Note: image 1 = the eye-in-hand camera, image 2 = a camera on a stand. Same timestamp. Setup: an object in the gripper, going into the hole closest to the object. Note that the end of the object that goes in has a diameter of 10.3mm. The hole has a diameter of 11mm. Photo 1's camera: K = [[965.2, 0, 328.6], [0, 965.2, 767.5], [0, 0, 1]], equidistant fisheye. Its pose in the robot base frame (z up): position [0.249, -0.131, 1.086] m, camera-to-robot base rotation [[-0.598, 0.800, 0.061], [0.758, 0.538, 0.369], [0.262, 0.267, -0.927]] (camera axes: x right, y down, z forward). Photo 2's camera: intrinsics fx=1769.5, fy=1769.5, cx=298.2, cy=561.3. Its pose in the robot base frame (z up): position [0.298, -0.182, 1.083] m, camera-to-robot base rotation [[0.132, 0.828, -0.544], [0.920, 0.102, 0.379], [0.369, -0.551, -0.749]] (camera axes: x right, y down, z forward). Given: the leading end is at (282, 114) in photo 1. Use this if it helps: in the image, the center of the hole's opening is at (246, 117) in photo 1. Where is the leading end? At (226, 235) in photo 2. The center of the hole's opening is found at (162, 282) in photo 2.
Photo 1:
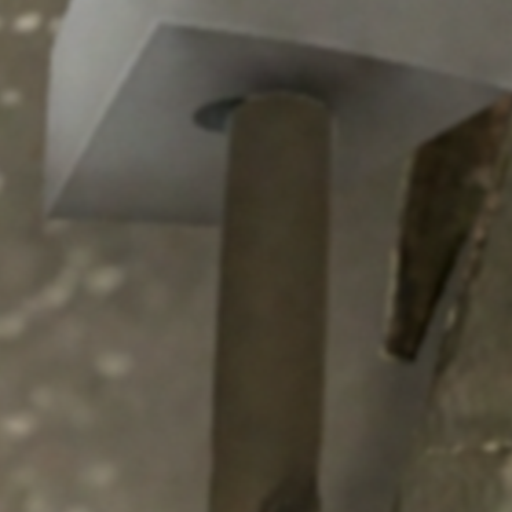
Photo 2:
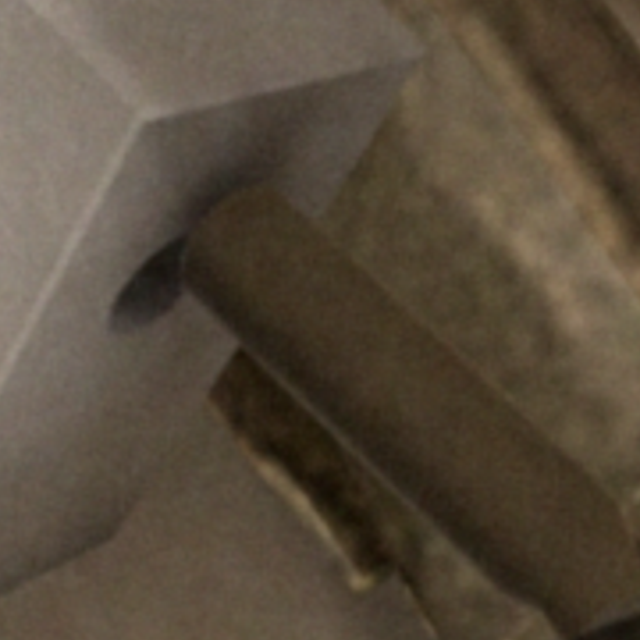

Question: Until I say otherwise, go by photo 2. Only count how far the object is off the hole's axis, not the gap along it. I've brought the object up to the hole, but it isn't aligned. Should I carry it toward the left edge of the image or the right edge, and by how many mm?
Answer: The left edge, 5.9 mm
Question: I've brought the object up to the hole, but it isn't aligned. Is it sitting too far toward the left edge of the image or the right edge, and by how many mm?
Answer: The right edge, 5.9 mm
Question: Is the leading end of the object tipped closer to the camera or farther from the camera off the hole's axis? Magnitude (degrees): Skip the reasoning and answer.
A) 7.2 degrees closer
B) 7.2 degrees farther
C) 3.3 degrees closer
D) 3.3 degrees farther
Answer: B
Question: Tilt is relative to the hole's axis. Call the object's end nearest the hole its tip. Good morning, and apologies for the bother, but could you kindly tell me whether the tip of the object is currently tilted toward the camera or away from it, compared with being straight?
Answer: Away
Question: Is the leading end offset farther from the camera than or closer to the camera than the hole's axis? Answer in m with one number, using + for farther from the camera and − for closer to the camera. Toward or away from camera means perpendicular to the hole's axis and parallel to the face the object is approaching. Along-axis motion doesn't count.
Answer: -0.0026
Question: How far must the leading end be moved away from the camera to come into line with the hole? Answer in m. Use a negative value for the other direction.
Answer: 0.0026
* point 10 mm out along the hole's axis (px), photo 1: (245, 204)
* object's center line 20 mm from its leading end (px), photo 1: (272, 296)
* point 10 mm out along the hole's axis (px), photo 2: (249, 373)
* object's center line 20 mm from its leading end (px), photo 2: (411, 408)
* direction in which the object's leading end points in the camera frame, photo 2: [-0.67, -0.67, 0.32]
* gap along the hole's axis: 0.0019 m
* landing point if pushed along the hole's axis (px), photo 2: (209, 218)
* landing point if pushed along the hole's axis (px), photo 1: (282, 97)
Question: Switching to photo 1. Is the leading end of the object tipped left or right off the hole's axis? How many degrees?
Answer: 2.3 degrees right
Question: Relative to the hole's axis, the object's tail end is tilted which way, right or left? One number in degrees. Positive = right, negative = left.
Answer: -2.3
